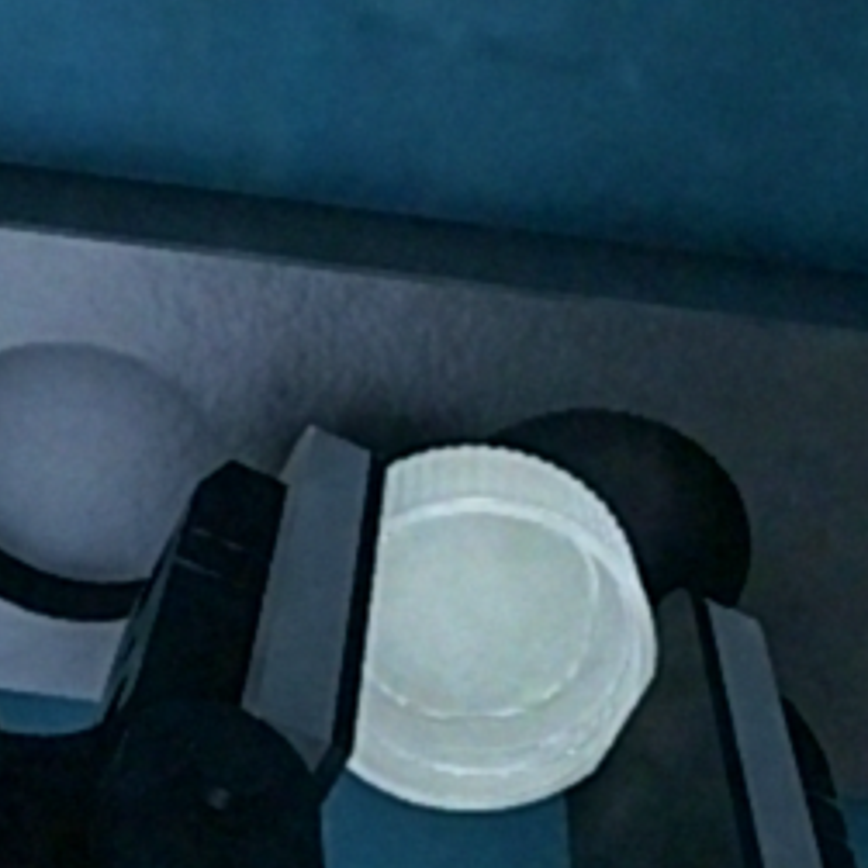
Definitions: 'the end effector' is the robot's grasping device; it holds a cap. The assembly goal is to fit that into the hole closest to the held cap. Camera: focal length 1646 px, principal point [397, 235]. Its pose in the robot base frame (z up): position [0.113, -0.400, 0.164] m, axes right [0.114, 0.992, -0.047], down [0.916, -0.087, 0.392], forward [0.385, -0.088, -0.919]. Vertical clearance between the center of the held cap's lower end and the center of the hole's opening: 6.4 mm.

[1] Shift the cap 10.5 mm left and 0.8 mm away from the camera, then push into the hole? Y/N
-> No. That move goes the wrong way. Tilt the cap's rear end 2.6° left and 3.7° away from the camera, pivoting on its leading end. Shift the cap 10.5 mm right and 0.8 mm away from the camera. Then slide it straight in.

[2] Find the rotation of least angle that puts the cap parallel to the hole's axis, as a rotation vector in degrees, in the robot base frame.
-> [3, 4, 0]

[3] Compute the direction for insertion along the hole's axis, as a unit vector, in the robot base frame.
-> [0.00, 0.00, -1.00]

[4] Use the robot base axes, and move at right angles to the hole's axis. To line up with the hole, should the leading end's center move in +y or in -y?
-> +y

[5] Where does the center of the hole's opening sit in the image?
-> [585, 552]

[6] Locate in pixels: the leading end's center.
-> [469, 589]

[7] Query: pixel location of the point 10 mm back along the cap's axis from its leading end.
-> [473, 654]

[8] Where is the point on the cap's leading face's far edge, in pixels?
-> [478, 728]

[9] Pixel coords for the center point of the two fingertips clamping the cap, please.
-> [479, 652]

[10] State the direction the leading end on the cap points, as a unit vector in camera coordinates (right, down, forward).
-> [0.01, -0.33, 0.94]

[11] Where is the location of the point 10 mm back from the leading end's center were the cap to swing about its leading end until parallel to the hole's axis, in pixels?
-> [468, 661]

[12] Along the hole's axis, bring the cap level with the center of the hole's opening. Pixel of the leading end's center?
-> [470, 549]
